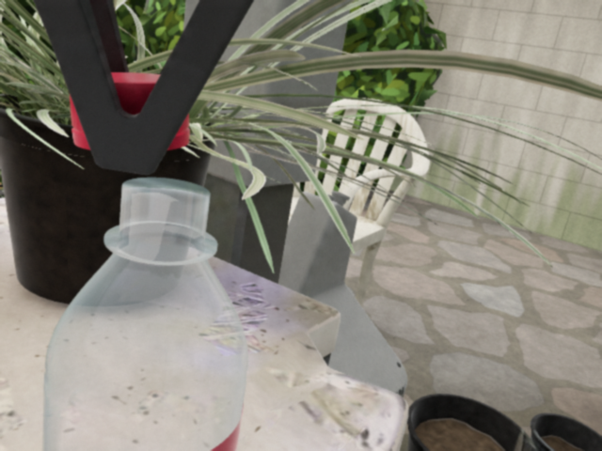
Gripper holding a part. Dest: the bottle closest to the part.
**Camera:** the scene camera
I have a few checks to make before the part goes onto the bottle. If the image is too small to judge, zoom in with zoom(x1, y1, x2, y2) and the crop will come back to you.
zoom(0, 10, 270, 280)
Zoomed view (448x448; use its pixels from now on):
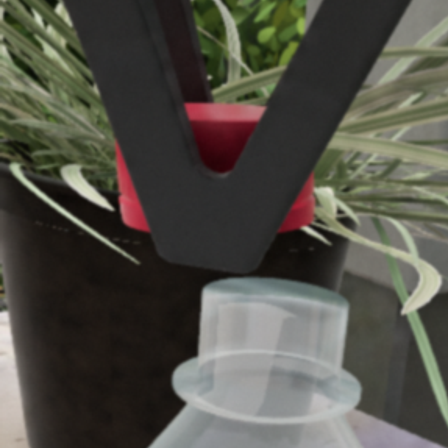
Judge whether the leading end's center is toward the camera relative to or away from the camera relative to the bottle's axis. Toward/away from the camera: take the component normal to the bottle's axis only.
away
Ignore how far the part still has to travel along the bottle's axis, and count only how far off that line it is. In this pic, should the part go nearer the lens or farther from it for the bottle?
Nearer
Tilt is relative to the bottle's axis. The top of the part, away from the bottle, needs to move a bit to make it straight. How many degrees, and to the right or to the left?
7° to the right
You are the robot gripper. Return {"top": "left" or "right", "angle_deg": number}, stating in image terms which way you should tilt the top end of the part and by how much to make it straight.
{"top": "right", "angle_deg": 7}
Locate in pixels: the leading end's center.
(221, 217)
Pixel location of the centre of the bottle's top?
(277, 296)
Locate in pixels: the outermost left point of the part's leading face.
(122, 216)
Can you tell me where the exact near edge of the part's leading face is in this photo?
(216, 237)
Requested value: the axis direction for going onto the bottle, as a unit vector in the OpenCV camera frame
[-0.16, 0.94, 0.30]
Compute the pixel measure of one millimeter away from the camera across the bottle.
1.5
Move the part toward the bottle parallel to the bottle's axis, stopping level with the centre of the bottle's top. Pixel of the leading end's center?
(216, 282)
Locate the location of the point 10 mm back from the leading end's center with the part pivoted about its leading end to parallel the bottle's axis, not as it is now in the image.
(225, 159)
